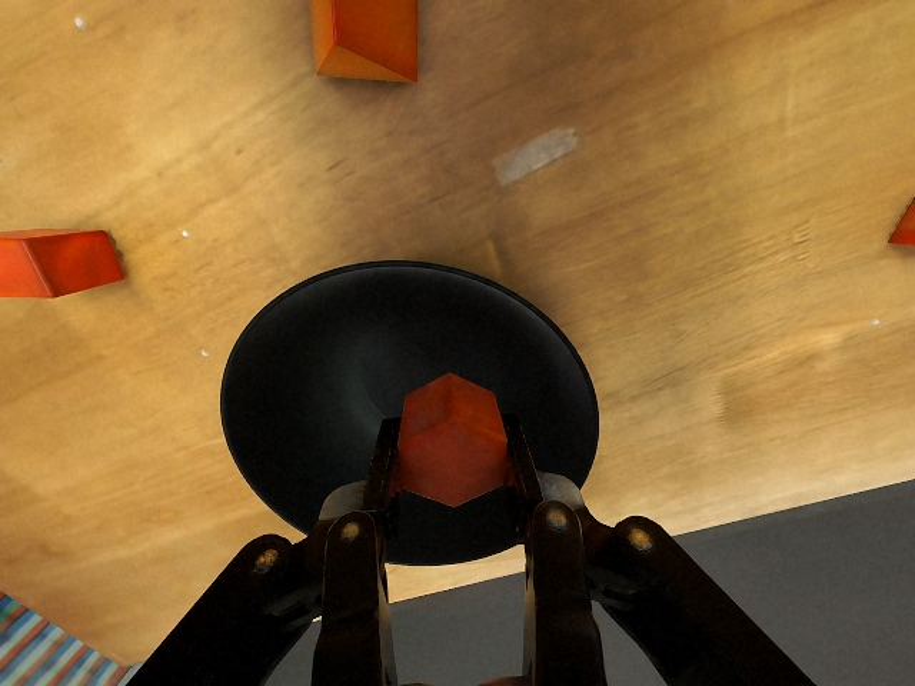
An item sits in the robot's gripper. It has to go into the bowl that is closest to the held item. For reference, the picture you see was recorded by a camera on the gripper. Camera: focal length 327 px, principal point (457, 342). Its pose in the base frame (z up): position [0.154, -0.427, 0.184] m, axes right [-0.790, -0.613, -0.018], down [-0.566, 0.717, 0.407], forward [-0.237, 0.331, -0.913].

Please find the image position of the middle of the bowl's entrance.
(410, 449)

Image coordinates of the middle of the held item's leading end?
(450, 413)

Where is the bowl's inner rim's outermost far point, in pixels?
(396, 563)

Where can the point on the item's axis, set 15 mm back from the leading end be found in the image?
(451, 438)

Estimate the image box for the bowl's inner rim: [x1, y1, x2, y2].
[224, 268, 595, 564]

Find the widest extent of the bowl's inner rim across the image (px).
373

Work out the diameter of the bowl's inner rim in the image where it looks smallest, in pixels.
294

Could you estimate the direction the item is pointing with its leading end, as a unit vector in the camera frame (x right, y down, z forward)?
[-0.05, -0.42, 0.91]

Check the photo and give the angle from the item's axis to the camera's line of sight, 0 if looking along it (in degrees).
36.9

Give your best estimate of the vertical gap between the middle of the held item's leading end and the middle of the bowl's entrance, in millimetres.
7.1

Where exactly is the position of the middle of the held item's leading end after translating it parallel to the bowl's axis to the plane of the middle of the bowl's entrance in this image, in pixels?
(451, 403)

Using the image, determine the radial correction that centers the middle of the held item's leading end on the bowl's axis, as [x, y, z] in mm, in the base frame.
[-0.6, 31.7, 0.0]

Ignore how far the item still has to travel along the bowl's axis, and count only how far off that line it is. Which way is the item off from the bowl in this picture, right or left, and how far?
Right, 14.9 mm

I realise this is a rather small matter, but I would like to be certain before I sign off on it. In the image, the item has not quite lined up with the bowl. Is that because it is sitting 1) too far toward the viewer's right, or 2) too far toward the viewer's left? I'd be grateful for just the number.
1

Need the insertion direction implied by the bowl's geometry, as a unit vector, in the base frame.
[0.00, 0.00, -1.00]

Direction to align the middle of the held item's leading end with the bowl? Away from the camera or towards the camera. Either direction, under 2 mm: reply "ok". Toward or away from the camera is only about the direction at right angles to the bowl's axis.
Away

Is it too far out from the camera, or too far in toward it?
Too far in toward the camera, 28.0 mm.

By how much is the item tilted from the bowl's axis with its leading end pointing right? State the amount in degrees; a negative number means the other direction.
-3.9

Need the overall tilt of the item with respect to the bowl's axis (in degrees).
3.9
